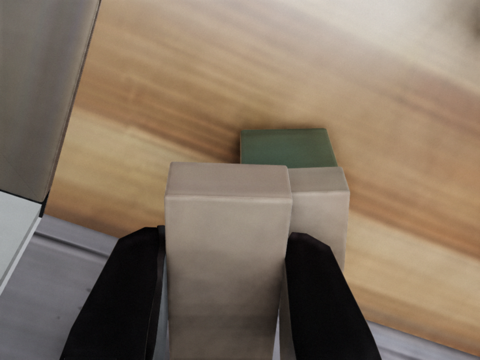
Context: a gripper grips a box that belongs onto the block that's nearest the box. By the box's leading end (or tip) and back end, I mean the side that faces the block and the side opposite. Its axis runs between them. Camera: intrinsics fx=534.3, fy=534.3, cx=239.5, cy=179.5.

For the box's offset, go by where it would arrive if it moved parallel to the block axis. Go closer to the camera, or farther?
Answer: Farther.
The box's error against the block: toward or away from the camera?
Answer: Toward
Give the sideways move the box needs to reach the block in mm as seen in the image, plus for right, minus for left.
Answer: +20 mm
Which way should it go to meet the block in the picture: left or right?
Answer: Right
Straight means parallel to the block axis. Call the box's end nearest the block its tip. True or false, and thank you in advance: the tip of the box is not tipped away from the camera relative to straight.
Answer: True
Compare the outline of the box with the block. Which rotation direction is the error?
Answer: Clockwise
